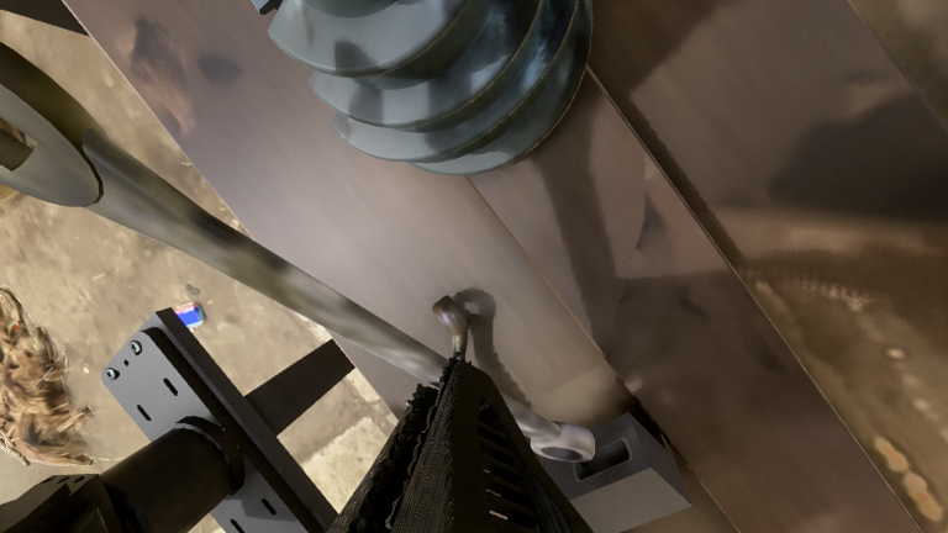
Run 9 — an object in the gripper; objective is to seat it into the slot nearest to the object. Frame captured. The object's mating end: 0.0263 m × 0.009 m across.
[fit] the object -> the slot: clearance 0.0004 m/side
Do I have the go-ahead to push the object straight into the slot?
Not yet. Tilt the object's back end 6° up in the image and 3° away from the camera, pivoting on its leading end. Twist it 21° counterclockwise, as seen from its back end. Shift the object 3.3 mm up in the image and 0.8 mm away from the camera. Then guide it straight in.
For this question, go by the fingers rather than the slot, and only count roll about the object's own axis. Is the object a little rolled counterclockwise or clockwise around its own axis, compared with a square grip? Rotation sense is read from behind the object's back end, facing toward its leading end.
clockwise
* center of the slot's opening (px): [600, 459]
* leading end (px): [579, 452]
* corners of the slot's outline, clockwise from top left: [573, 460], [623, 438], [631, 458], [578, 481]
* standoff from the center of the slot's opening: 15.5 mm
